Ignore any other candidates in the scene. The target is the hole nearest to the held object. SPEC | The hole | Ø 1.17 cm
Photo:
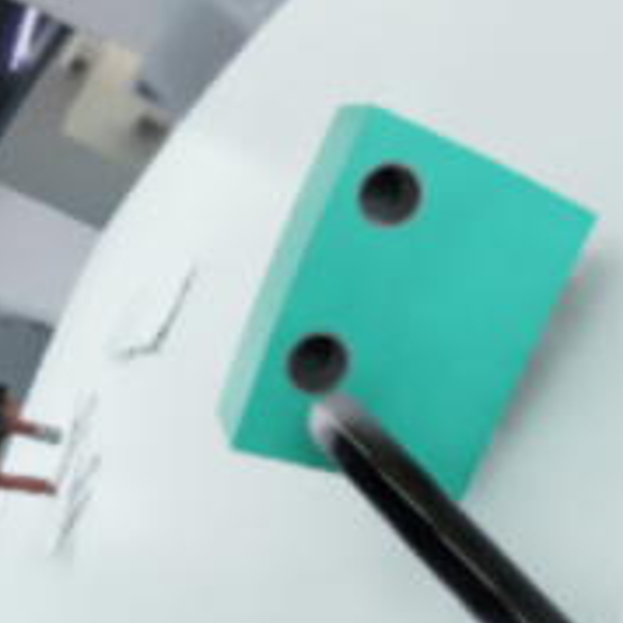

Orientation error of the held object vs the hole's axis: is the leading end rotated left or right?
left
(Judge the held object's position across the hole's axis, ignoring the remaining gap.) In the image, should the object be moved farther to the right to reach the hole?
Yes
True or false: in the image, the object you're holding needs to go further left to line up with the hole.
False
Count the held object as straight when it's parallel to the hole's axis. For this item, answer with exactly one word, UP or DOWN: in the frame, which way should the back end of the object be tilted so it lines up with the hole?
UP
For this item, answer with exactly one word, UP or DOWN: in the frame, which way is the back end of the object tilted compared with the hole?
DOWN
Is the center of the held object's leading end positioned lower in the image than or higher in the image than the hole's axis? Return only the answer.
lower
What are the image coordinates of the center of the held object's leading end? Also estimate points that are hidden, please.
x=327, y=412
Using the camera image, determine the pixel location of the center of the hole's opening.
x=317, y=363
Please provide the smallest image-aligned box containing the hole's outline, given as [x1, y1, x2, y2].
[288, 334, 346, 391]
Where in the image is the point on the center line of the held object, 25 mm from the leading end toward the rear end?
x=400, y=490
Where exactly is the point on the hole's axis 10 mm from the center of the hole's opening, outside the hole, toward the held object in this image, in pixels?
x=330, y=378
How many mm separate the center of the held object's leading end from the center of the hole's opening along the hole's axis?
11 mm
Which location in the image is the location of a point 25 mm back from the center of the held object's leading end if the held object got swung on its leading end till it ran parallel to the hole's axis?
x=364, y=461
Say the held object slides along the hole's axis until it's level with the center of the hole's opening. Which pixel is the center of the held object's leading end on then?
x=314, y=394
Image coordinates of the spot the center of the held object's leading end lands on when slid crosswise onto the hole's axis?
x=330, y=379
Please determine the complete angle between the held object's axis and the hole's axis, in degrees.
24
